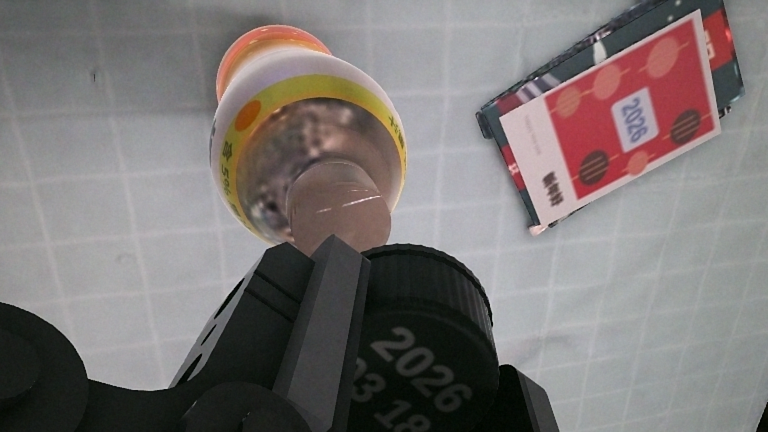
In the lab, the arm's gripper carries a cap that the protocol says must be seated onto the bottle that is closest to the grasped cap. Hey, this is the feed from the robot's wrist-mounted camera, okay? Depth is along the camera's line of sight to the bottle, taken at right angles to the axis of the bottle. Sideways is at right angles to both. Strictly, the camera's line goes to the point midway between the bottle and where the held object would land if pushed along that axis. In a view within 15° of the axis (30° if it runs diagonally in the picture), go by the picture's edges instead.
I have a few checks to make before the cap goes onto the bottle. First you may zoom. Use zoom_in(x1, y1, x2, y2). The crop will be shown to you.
zoom_in(210, 52, 590, 432)
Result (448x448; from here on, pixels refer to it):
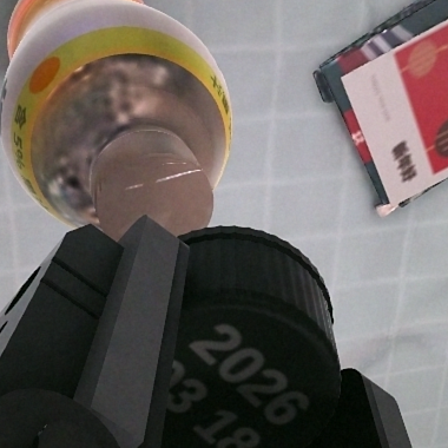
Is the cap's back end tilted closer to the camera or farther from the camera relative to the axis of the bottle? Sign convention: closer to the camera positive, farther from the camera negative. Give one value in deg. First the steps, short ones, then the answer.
Leading end at [227, 316]
10 mm back along its center line: [227, 358]
If it were straight, that would be at [247, 357]
The difference has a component of 5.6 px closer to the camera
At about 5.74 px/mm, that's 5.6 / 5.74 = 1.0 mm
Its back end leans asin(1.0 / 10) = 6° that way, so its leading end points farther from the camera
So: 6
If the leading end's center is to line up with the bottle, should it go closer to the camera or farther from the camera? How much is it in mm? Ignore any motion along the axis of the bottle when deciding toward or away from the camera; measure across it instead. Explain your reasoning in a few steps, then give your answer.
Leading end at [227, 316], bottle at [157, 207]
Gap along the axis ≈ 46.4 mm
Pushed straight on, it lands at [168, 192]
Its miss has a component of 9.2 px closer to the camera
Scale that way ≈ 4.24 px/mm
Offset = 9.2 / 4.24 = 2.2 mm
So: farther, 2.2 mm
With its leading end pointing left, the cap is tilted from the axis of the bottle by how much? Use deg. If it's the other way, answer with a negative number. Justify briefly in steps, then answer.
Leading end at [227, 316]
10 mm back along its center line: [227, 358]
If it were straight, that would be at [247, 357]
The difference has a component of 19.1 px left
At about 7.42 px/mm, that's 19.1 / 7.42 = 2.6 mm
Its back end leans asin(2.6 / 10) = 15° that way, so its leading end points right
So: -15
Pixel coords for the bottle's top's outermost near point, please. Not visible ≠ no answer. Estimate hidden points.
[134, 157]
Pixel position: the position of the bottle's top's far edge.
[178, 254]
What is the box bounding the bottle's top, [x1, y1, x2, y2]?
[98, 152, 214, 259]
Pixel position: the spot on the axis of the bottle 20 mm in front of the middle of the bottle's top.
[175, 252]
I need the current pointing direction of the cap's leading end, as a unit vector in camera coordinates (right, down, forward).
[0.04, -0.41, 0.91]
